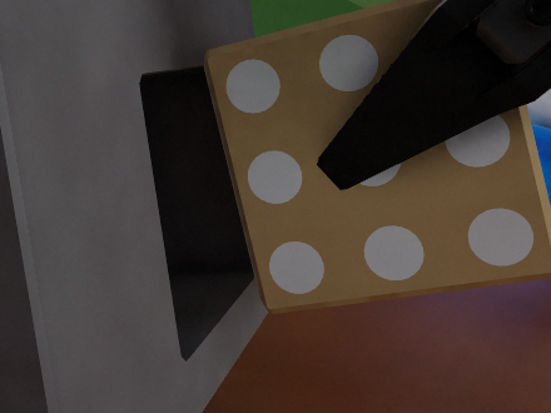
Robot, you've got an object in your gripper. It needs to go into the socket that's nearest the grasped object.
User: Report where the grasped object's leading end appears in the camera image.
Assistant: (250, 164)
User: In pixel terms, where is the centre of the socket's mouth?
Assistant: (210, 189)
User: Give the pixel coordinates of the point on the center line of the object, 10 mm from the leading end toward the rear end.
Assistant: (293, 155)
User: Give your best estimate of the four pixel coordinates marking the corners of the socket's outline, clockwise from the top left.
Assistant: (137, 74), (230, 61), (260, 269), (182, 366)
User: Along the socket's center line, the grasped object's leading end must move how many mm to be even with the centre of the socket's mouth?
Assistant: 5 mm
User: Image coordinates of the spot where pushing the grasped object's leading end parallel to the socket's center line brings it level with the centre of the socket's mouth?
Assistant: (227, 166)
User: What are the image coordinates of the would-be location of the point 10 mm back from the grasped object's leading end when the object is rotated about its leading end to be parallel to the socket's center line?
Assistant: (292, 160)
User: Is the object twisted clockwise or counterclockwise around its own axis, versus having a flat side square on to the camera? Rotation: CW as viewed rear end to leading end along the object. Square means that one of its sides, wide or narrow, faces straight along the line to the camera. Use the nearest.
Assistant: counterclockwise
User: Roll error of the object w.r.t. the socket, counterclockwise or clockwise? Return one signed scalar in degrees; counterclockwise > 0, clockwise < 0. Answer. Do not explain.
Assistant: 0
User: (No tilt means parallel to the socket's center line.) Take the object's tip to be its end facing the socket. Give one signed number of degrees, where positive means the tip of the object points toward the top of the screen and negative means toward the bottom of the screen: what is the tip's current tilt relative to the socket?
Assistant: -7
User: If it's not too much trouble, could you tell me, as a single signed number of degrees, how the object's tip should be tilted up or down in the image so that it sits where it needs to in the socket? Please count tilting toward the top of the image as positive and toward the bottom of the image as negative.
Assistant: +7°
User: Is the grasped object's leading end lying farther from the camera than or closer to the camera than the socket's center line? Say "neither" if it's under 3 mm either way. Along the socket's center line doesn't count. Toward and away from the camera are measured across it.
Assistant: farther
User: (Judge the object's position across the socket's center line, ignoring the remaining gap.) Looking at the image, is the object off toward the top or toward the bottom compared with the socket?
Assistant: It's off toward the top of the image.
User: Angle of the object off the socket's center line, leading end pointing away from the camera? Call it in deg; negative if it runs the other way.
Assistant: -7
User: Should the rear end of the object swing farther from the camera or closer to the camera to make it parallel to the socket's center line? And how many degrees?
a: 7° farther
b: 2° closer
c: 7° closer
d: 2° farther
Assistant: c
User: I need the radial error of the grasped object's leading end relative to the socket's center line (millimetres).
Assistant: 14
